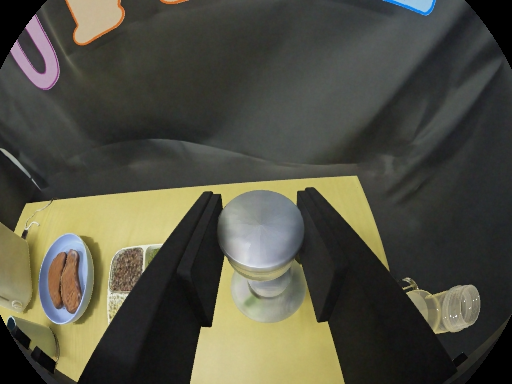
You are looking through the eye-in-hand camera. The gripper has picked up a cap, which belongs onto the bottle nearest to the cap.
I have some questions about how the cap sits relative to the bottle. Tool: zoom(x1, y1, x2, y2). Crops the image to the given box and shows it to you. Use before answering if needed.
zoom(190, 190, 330, 330)
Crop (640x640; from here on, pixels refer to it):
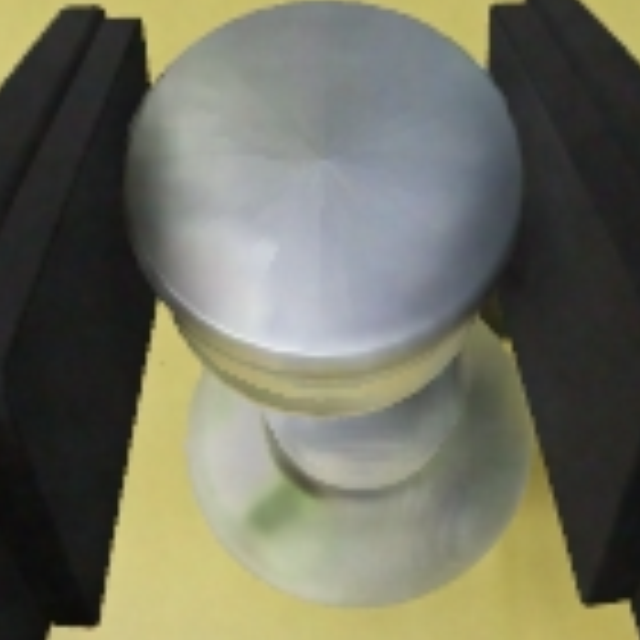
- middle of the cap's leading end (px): x=325, y=264
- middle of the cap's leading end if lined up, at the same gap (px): x=365, y=282
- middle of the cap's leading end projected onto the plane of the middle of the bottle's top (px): x=332, y=352
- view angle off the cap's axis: 18.8°
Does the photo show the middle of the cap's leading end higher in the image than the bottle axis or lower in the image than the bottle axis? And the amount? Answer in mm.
1.9 mm higher
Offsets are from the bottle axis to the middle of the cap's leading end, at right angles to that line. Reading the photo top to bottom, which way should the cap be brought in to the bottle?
Toward the bottom
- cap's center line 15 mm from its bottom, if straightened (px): x=319, y=197
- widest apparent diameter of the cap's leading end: 316 px
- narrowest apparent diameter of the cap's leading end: 294 px
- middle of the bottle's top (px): x=362, y=365
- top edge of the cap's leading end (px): x=323, y=124
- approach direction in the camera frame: [0.05, 0.59, 0.80]
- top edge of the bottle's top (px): x=359, y=264
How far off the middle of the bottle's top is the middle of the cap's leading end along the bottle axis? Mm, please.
Hard to tell from nearly end-on: probably 24 to 36 mm. A side view would settle it.
